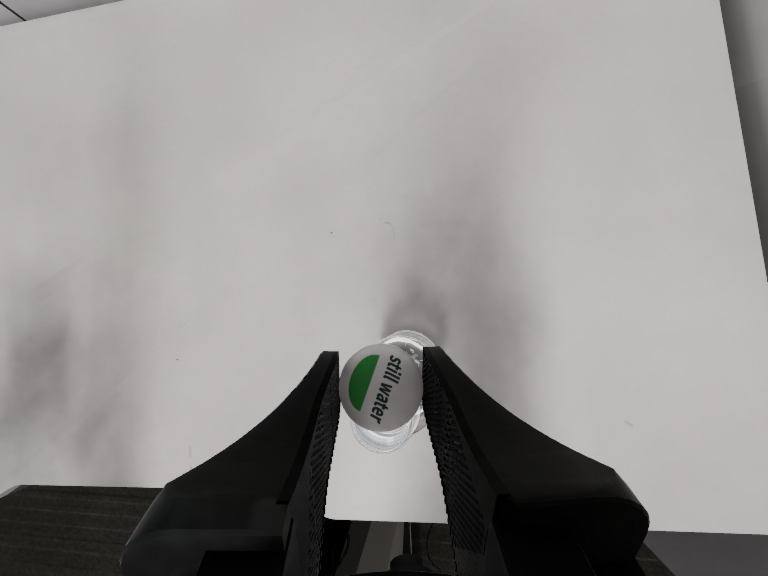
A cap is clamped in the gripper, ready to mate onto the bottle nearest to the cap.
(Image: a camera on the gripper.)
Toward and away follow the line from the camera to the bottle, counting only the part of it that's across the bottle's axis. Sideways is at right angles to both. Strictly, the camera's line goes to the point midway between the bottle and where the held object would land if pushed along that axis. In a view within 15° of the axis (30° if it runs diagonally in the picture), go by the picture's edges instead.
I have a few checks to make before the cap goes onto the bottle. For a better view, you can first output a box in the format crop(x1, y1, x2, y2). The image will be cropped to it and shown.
crop(260, 310, 490, 540)
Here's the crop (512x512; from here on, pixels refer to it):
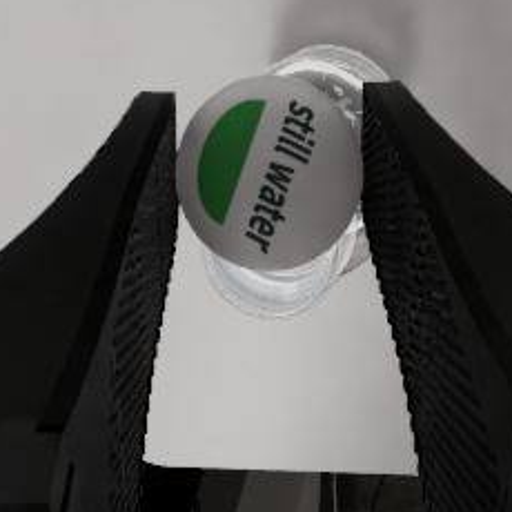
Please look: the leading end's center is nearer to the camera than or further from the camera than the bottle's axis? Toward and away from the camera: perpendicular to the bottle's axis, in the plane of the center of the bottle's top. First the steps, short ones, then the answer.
Leading end at (269, 163), bottle at (267, 249)
Gap along the axis ≈ 6.5 mm
Pushed straight on, it lands at (274, 156)
Its miss has a component of 83.0 px nearer to the camera
Scale that way ≈ 5.38 px/mm
Offset = 83.0 / 5.38 = 15.4 mm
Answer: nearer
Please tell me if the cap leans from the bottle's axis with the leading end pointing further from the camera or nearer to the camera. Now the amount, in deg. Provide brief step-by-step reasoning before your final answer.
If it were straight, the cap would be seen about 14° from end-on
It's seen about 6° from end-on
Its rear end leans 14 - 6 = 8° nearer to the camera, so its leading end points further from the camera
Answer: further, 8°
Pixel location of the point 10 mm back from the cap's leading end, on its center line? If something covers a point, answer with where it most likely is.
(269, 170)
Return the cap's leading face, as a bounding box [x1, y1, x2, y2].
[182, 74, 357, 256]
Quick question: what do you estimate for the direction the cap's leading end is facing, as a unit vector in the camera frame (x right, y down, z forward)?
[-0.01, 0.18, 0.98]
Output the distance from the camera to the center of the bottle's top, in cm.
14.2 cm
